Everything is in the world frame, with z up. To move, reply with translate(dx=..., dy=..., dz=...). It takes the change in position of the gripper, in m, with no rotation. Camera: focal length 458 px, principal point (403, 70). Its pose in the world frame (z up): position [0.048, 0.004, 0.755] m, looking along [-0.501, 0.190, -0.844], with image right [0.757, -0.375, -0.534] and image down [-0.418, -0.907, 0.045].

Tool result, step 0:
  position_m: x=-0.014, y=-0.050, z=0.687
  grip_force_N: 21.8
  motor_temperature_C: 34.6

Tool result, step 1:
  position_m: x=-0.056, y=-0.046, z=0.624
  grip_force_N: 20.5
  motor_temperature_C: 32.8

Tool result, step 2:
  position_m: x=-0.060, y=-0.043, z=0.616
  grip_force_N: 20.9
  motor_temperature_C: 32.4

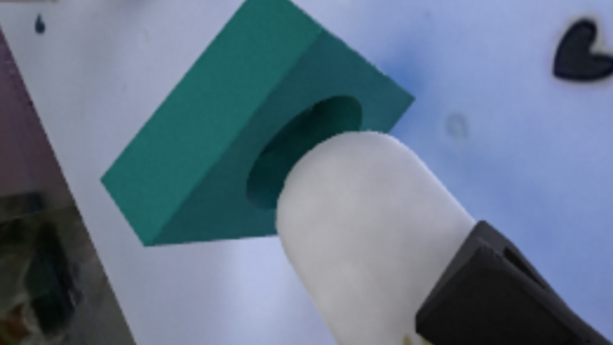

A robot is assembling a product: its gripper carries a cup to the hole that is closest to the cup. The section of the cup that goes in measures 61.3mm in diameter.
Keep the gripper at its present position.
translate(dx=0.000, dy=0.000, dz=0.000)
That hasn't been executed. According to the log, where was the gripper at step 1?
x=-0.056, y=-0.046, z=0.624
